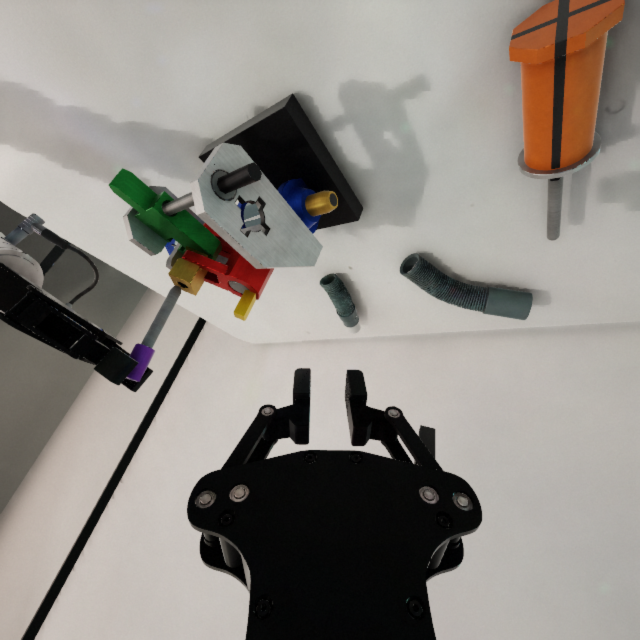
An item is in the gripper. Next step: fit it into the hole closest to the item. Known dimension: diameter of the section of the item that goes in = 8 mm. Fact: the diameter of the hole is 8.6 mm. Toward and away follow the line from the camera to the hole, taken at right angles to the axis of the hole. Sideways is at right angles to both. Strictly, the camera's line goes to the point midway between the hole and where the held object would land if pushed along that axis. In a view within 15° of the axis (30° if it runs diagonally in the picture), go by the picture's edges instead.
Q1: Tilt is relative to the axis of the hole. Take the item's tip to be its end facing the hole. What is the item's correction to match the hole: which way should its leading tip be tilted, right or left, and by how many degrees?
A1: Right, 3 degrees
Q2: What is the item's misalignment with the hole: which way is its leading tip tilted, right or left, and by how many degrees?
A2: Left, 3 degrees
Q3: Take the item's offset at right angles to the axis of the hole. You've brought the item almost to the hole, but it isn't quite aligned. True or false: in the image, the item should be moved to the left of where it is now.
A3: False
